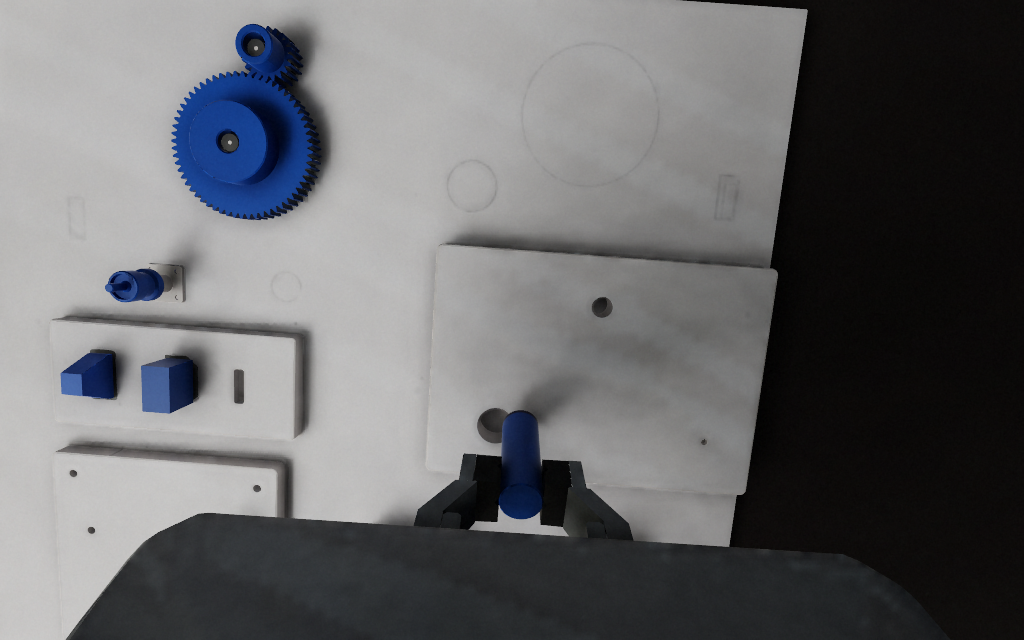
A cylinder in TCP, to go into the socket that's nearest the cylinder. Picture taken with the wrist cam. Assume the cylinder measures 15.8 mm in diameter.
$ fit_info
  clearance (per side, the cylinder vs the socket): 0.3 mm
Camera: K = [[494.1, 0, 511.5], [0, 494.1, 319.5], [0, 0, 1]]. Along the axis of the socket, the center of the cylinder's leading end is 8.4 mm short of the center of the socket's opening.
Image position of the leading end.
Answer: (520, 425)
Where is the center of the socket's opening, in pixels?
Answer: (495, 425)
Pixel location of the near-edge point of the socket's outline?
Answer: (496, 408)
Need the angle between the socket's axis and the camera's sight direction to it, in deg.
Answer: 20
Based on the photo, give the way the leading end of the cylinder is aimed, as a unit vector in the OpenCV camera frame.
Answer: [0.01, -0.35, 0.94]
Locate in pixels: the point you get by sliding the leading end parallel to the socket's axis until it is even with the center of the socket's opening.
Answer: (520, 418)
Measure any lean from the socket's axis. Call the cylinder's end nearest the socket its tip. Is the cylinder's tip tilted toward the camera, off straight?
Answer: Yes.
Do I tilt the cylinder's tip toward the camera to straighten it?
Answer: No.
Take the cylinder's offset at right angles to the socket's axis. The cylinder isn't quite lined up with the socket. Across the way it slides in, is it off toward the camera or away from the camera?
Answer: toward
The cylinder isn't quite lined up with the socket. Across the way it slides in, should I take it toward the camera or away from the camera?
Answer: away
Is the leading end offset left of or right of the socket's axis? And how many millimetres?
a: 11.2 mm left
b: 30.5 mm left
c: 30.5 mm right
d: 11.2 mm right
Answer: d
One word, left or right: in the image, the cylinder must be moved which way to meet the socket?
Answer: left
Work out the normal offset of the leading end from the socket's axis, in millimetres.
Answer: 12.0
